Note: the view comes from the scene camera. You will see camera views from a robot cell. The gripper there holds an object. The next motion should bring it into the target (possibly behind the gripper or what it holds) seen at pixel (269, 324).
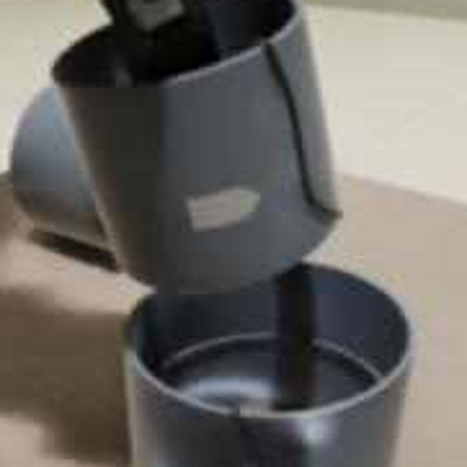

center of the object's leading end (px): [228, 222]
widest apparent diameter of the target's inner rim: 279 px
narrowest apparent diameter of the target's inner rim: 151 px
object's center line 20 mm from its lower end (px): [213, 165]
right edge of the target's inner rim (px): [407, 322]
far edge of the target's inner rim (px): [267, 260]
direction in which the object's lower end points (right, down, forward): [0.29, 0.88, 0.38]
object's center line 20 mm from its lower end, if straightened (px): [227, 159]
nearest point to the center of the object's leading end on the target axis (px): [271, 235]
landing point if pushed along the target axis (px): [228, 309]
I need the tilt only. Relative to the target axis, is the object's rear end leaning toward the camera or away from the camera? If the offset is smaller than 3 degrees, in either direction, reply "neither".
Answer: toward
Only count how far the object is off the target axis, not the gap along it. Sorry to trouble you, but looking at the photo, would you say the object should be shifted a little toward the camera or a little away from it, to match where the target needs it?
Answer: toward
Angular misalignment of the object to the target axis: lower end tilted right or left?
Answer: right
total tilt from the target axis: 14.4 degrees
